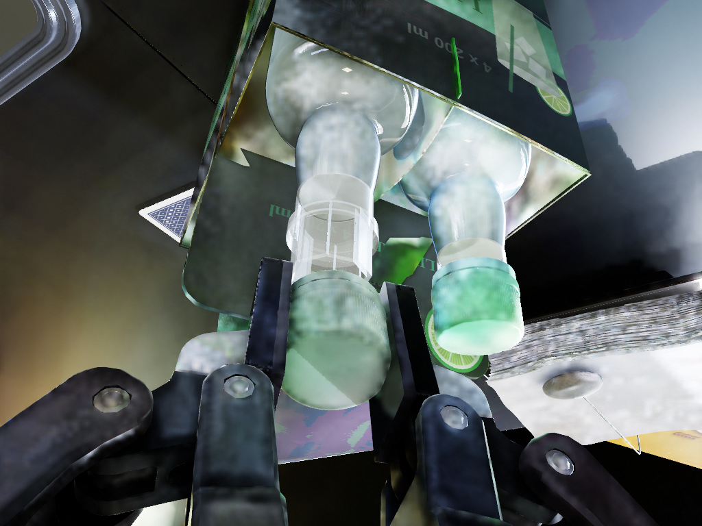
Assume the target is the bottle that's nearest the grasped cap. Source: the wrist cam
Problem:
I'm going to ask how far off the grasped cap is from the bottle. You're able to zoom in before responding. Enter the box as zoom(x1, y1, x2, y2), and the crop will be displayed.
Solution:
zoom(230, 180, 440, 390)
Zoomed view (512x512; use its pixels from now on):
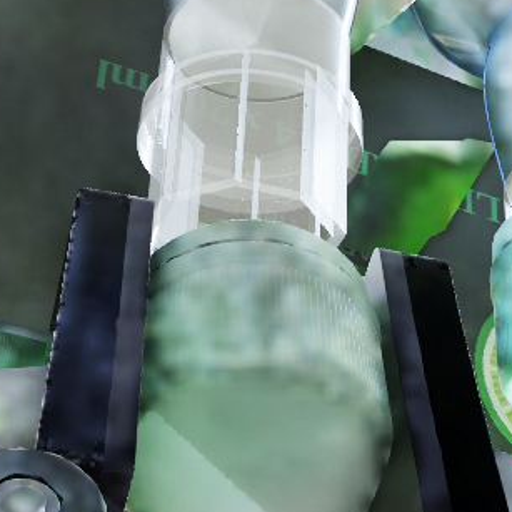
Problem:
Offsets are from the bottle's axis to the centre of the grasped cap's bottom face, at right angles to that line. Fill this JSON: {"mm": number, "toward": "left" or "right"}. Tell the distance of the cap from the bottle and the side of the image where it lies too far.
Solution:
{"mm": 1, "toward": "right"}
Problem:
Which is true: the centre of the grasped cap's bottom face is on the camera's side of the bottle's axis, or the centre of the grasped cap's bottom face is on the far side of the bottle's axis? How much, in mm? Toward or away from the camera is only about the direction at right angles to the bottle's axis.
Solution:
0 mm
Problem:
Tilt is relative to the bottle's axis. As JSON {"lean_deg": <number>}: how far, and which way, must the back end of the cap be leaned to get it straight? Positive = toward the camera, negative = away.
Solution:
{"lean_deg": -24}
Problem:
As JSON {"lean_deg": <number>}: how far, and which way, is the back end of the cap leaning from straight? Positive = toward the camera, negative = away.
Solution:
{"lean_deg": 24}
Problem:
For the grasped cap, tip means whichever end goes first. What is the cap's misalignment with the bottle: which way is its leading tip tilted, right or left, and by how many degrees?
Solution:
Left, 3 degrees
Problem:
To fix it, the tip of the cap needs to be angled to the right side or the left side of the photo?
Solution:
It needs to be angled to the right side.
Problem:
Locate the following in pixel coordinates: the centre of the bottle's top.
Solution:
(244, 235)
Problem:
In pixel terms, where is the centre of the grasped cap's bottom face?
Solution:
(246, 323)
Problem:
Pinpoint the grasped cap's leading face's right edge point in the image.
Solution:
(372, 326)
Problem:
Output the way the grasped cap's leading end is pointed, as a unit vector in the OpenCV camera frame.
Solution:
[-0.05, -0.55, 0.84]
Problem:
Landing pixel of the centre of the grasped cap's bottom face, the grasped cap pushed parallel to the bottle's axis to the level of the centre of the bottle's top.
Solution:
(251, 238)
